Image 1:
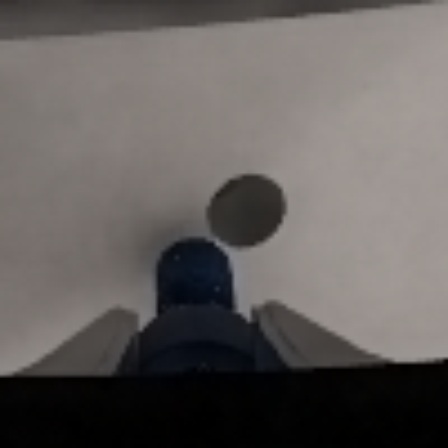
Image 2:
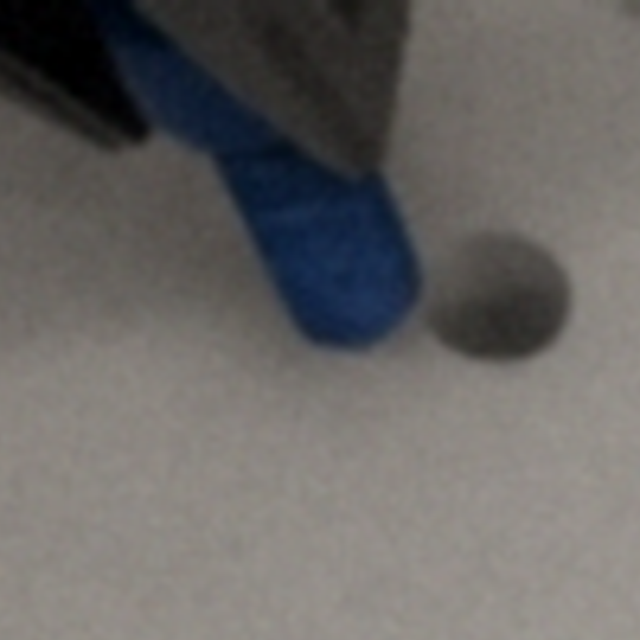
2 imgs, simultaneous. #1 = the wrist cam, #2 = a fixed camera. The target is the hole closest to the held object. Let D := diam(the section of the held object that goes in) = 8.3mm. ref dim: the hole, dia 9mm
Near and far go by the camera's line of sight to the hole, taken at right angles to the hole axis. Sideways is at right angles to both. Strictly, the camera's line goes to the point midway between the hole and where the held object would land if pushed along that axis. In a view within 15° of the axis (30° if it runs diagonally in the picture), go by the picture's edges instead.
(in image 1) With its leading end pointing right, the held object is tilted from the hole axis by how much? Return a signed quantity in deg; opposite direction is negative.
13

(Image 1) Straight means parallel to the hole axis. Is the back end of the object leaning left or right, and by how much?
Left, 13°
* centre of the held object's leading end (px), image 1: [192, 269]
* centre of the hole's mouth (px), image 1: [246, 211]
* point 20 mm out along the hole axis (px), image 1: [310, 285]
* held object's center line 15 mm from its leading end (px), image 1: [196, 332]
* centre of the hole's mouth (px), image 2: [494, 295]
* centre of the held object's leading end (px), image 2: [354, 290]
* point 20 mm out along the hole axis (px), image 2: [498, 90]
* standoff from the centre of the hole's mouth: 3.5 mm
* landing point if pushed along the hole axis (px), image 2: [356, 323]
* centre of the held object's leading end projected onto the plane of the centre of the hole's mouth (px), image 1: [183, 256]

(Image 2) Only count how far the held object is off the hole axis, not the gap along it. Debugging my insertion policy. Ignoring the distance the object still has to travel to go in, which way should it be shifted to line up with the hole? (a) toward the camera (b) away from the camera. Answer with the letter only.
b

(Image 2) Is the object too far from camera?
No
